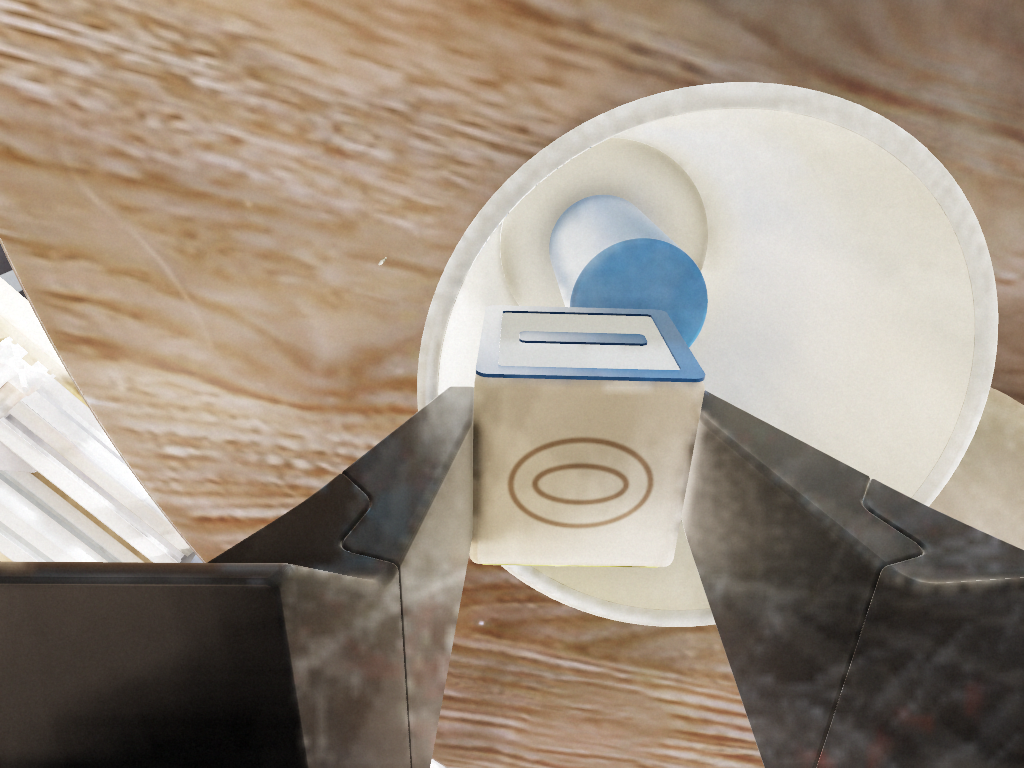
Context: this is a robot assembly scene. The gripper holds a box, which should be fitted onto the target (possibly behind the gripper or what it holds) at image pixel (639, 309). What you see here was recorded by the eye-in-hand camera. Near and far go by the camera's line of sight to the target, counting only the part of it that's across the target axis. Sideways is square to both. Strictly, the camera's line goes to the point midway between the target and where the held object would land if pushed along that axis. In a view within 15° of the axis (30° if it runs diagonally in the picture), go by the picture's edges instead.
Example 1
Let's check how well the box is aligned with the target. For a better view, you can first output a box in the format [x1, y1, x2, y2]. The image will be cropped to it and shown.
[280, 100, 800, 620]
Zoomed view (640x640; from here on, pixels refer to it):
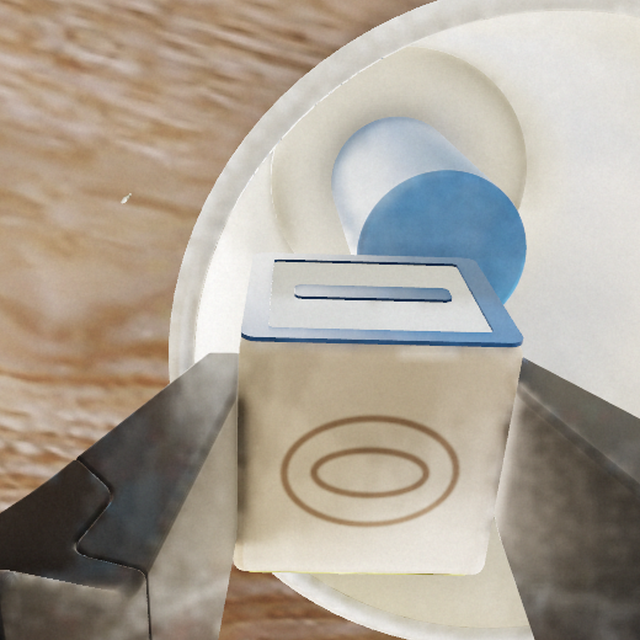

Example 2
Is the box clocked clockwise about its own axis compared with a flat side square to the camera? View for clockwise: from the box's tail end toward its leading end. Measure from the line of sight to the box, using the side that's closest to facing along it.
yes

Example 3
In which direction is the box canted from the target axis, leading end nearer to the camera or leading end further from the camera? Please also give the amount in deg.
nearer, 3°

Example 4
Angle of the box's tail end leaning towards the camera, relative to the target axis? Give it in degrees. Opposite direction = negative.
-3

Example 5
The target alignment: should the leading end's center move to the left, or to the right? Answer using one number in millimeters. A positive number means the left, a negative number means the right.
-18.4

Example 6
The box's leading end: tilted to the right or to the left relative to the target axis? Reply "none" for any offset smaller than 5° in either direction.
none

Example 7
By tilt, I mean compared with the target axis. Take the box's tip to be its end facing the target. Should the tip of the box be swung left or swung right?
It should be swung left.

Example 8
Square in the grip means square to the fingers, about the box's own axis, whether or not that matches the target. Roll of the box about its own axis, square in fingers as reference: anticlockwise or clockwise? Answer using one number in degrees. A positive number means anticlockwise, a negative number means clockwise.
-1

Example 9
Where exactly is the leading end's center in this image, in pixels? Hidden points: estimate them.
[354, 358]

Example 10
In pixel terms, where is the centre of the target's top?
[442, 257]

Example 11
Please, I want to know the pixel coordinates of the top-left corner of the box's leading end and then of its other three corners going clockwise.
[252, 248], [474, 257], [444, 456], [245, 450]

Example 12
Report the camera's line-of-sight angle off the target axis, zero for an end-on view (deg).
21°

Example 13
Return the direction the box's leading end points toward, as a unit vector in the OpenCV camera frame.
[-0.02, -0.44, 0.90]

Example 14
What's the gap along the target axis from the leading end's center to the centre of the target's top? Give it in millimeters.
33.4 mm

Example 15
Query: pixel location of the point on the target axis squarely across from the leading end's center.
[488, 329]

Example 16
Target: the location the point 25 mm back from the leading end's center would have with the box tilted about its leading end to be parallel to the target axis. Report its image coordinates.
[376, 447]

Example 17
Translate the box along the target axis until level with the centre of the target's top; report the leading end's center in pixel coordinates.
[334, 281]
